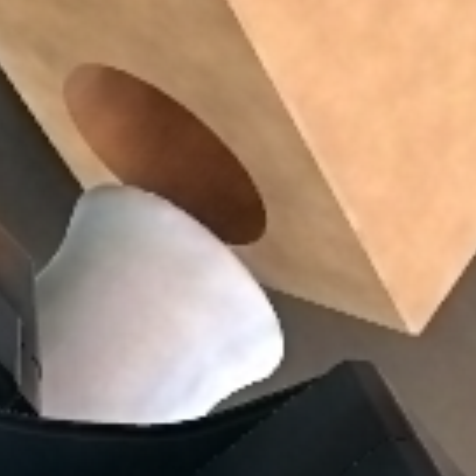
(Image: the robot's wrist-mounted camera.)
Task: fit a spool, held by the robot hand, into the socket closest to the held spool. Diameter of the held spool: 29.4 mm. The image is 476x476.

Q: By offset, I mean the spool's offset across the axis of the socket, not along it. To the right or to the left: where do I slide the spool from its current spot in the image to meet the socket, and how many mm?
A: To the left, 10.6 mm

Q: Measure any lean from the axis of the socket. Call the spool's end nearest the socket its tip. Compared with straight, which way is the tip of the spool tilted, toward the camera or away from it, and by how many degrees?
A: Away from the camera, 5°

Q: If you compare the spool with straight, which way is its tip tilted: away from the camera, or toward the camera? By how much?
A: Away from the camera, 5 degrees

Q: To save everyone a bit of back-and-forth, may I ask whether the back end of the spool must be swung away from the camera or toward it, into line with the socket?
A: Away

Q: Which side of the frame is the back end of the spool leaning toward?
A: Left
